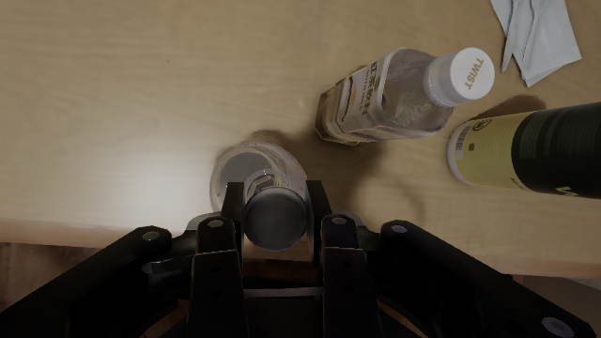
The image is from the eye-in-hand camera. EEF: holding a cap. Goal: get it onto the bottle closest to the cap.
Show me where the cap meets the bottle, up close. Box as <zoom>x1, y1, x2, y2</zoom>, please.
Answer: <zoom>200, 160, 340, 300</zoom>
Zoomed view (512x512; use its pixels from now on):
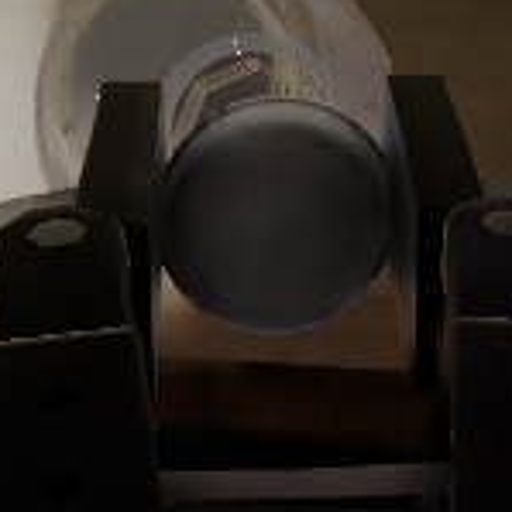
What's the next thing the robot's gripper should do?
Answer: Tilt the cap's tail end 8° to the right, pivoting on its leading end. Move the cap 2.4 mm to the right and 4.7 mm toward the top of the picture. Then push it straight on.
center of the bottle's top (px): [258, 142]
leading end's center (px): [277, 209]
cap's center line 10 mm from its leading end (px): [280, 221]
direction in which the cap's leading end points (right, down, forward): [-0.10, 0.00, 0.99]
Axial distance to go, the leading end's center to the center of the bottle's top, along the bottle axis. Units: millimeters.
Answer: Can't tell exactly from nearly end-on: roughly 22 to 42 mm. A look from the side would settle it.
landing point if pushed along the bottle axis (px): [242, 174]
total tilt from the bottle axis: 8°
